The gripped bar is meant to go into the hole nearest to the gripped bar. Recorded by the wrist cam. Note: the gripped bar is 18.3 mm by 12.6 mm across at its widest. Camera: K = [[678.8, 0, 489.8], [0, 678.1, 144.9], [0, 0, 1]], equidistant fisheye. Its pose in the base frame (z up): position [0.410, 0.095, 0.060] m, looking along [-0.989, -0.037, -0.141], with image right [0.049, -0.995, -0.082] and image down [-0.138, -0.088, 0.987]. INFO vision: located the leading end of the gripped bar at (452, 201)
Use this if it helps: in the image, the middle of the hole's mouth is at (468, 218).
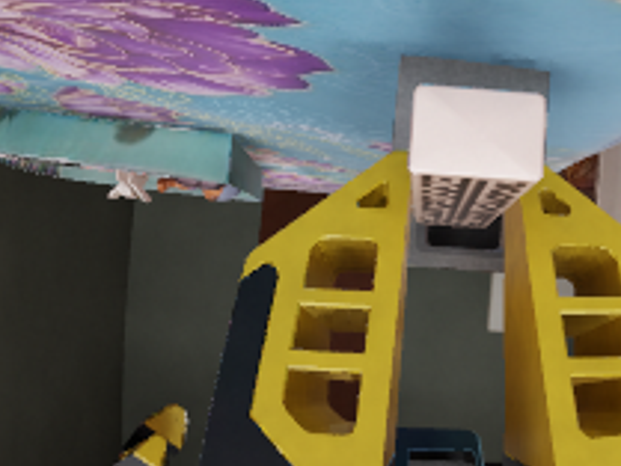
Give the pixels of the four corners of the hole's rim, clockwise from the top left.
(428, 183), (512, 190), (508, 252), (423, 245)
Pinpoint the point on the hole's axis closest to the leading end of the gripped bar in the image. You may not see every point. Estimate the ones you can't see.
(469, 217)
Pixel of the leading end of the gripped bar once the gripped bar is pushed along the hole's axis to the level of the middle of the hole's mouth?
(451, 202)
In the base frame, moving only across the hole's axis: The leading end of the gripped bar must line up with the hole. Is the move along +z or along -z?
+z
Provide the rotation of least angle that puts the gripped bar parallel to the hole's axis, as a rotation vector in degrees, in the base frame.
[0, -4, 2]
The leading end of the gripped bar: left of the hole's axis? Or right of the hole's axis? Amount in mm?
Left, 4 mm
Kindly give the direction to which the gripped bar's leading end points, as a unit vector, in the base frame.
[-1.00, 0.04, 0.06]
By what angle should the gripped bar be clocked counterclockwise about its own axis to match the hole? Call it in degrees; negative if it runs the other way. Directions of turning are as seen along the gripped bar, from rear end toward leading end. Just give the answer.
-1
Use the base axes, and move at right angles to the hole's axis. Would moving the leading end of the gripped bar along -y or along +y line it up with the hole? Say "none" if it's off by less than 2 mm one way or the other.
-y
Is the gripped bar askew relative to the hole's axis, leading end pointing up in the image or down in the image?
Down
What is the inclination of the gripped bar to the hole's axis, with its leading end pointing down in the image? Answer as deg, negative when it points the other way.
4
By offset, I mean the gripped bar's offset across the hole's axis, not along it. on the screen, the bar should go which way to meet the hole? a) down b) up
a
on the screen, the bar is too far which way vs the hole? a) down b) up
b
